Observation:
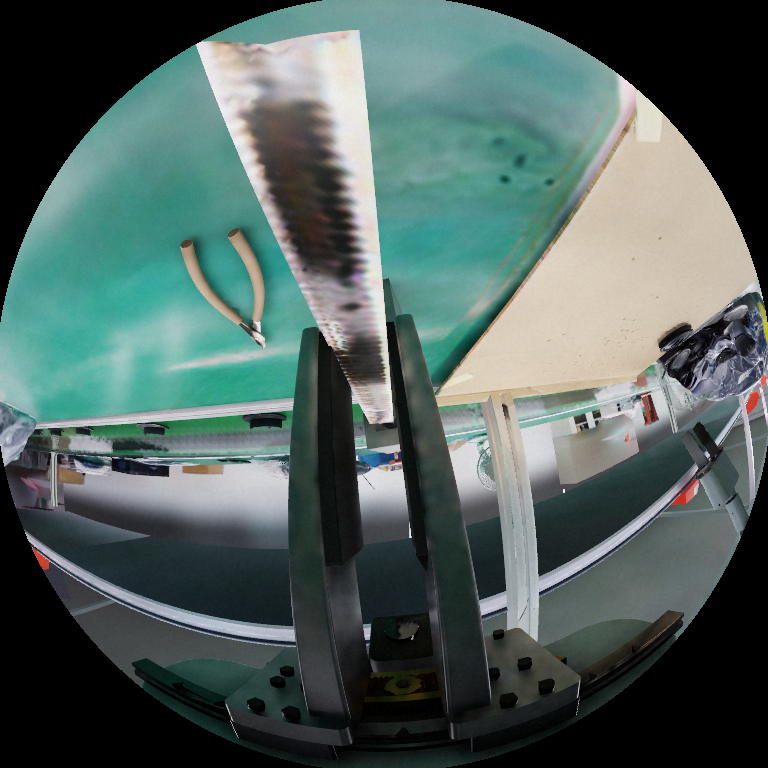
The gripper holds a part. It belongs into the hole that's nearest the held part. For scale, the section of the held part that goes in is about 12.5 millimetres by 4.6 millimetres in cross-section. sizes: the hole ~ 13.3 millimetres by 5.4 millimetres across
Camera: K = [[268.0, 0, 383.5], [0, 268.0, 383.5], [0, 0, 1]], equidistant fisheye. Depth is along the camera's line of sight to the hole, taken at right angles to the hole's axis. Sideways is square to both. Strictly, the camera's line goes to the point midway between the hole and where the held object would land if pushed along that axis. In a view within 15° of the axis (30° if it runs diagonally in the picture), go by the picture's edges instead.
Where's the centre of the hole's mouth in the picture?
[387, 424]
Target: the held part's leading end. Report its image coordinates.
[381, 418]
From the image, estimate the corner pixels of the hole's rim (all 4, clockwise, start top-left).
[374, 421], [399, 416], [400, 427], [376, 431]
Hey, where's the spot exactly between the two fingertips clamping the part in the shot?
[364, 355]
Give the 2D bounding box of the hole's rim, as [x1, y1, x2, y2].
[374, 416, 400, 431]
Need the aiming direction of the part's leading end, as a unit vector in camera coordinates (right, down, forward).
[0.05, 0.36, 0.93]
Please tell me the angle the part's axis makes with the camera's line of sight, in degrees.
14°
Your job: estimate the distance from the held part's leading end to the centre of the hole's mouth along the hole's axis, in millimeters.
2.7 mm
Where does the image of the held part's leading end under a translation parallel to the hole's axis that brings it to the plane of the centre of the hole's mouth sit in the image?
[382, 419]
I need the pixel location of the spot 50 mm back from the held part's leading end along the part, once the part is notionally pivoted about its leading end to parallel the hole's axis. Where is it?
[341, 394]
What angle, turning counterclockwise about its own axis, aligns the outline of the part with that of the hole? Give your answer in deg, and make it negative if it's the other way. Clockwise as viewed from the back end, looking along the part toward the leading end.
1
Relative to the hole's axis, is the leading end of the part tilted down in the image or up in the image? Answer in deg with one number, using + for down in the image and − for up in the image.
10
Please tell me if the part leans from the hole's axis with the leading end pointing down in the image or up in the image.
Down
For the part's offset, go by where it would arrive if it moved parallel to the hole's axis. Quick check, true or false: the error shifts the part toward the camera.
False
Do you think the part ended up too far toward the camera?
No
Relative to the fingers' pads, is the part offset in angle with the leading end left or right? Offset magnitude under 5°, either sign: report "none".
none
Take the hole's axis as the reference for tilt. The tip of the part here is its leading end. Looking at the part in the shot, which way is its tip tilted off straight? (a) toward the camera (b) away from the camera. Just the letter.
b
